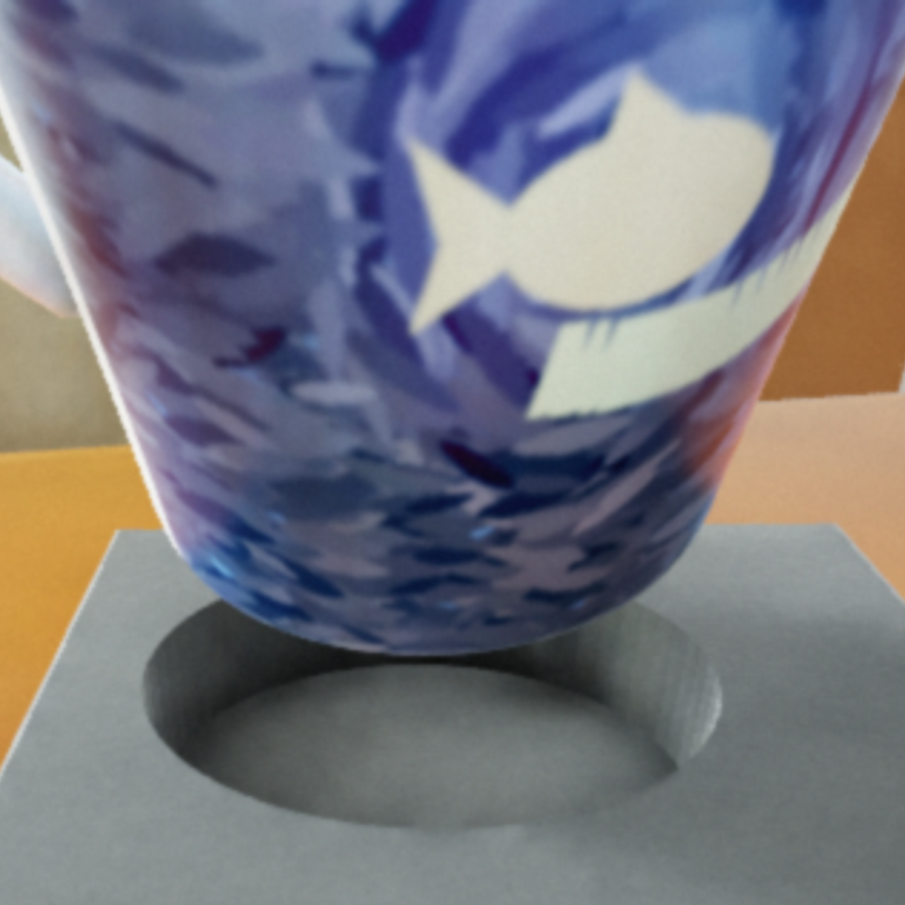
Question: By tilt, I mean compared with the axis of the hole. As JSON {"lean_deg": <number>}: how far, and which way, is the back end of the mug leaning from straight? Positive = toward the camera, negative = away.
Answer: {"lean_deg": 14}
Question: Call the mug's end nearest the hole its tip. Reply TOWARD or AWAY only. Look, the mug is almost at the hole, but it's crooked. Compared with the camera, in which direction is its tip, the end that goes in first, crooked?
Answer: AWAY
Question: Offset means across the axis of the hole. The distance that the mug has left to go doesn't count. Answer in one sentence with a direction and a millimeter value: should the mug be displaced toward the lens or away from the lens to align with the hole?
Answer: It should be displaced 10.3 mm toward the lens.
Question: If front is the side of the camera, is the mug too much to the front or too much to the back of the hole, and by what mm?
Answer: Too much to the back, 10.3 mm.
